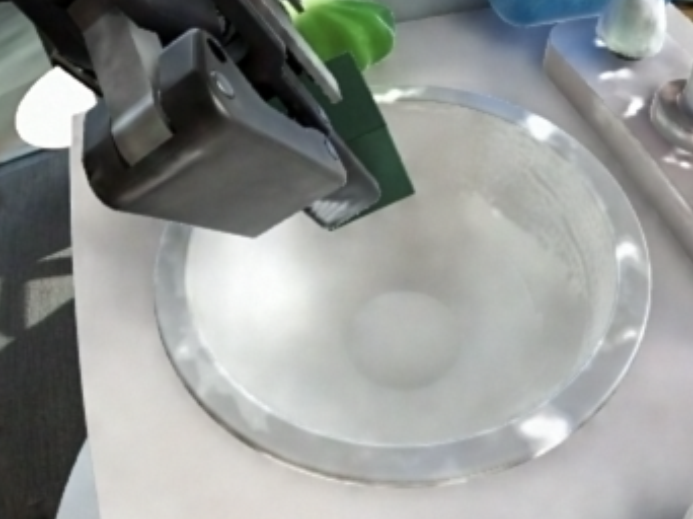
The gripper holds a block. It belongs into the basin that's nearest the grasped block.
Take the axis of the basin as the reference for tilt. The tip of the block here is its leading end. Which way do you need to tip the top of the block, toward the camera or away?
away
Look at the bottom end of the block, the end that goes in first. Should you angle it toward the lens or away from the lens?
toward
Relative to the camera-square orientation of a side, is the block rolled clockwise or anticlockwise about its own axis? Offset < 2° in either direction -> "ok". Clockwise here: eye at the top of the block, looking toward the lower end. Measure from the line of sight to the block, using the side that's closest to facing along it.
clockwise
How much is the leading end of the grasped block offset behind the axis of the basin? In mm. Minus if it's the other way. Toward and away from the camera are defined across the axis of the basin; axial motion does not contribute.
23.0
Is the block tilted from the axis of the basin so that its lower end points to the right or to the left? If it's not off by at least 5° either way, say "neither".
right
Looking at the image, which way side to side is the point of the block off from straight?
Right
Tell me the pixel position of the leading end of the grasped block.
(356, 173)
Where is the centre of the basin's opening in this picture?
(401, 236)
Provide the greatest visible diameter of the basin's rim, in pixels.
432
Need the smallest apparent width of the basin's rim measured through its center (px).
342
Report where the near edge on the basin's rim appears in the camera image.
(417, 443)
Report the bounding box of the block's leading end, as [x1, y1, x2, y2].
[301, 118, 417, 234]
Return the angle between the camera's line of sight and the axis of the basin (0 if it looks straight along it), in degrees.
40
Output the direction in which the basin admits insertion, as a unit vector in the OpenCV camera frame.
[0.04, 0.51, 0.86]
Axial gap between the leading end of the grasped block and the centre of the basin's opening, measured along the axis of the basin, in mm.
7.2 mm
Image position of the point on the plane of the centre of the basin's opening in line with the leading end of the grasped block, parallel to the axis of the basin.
(357, 188)
